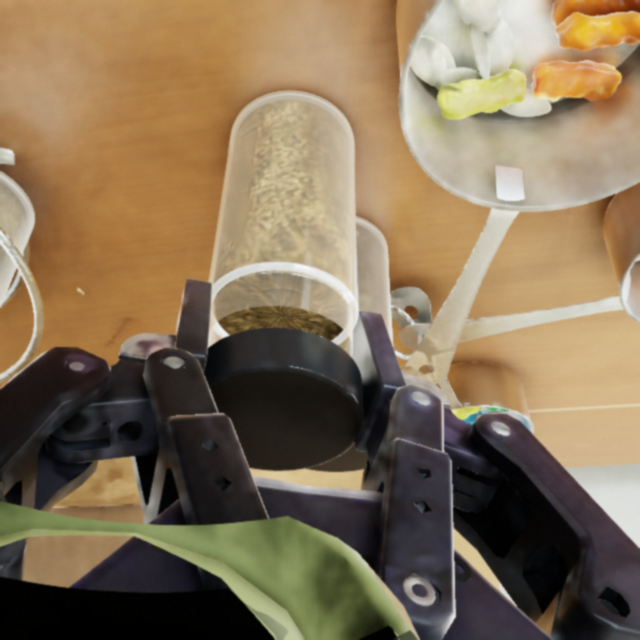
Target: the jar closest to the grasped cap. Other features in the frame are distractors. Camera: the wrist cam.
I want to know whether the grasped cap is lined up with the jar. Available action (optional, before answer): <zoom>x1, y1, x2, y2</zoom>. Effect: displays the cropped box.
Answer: <zoom>90, 220, 410, 540</zoom>
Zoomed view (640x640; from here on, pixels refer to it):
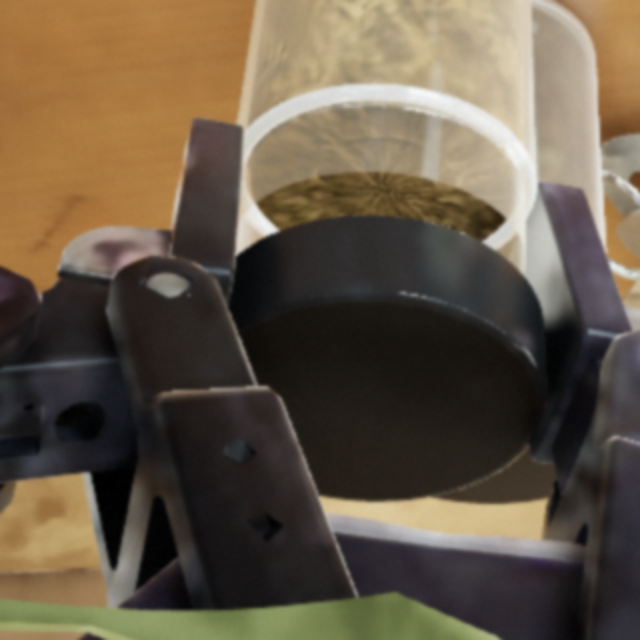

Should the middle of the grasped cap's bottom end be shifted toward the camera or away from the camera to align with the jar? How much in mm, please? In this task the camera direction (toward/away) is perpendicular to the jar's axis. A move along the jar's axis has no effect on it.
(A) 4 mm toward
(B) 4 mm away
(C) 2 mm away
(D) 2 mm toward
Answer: D

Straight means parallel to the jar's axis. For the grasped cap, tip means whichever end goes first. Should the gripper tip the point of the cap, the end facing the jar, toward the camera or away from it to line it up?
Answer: Toward the camera

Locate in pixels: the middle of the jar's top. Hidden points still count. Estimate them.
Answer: (382, 197)

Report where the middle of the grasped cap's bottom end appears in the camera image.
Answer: (374, 330)

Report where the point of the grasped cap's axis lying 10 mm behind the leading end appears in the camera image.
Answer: (371, 392)

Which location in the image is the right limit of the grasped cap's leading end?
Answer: (542, 339)

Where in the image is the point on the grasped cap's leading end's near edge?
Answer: (382, 213)

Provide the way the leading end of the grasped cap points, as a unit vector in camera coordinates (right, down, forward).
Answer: [0.00, -0.71, 0.70]

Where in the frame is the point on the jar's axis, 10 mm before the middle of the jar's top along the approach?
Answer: (378, 257)

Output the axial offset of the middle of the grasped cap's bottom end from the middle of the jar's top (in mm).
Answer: 20 mm

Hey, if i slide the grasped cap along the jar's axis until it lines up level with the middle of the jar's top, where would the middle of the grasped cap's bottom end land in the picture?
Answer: (382, 206)

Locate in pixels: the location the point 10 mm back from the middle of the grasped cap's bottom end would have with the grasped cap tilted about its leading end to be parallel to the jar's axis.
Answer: (370, 398)
